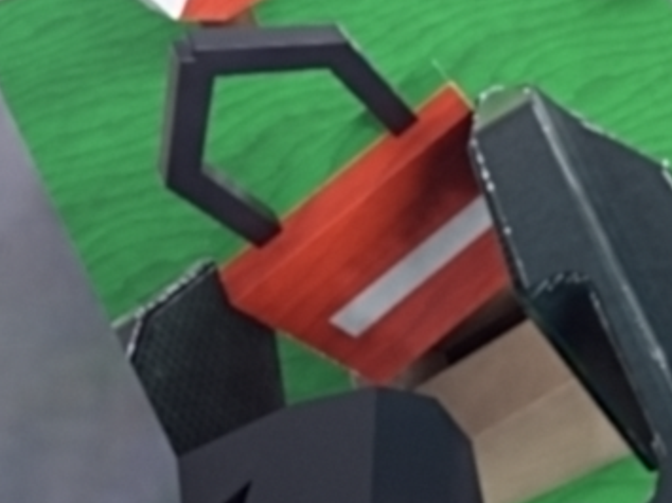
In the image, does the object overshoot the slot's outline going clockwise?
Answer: No.

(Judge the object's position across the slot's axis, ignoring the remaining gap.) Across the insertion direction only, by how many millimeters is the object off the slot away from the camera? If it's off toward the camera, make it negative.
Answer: -0.8 mm

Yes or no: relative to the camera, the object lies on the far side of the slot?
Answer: No

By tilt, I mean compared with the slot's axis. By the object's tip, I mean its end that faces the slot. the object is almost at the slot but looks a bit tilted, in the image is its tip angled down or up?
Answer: its tip is angled down.

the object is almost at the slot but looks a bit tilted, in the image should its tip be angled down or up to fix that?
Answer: its tip should be angled up.

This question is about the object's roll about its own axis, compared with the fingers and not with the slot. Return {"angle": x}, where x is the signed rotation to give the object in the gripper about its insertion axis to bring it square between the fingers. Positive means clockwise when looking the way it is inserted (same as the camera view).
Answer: {"angle": 12}
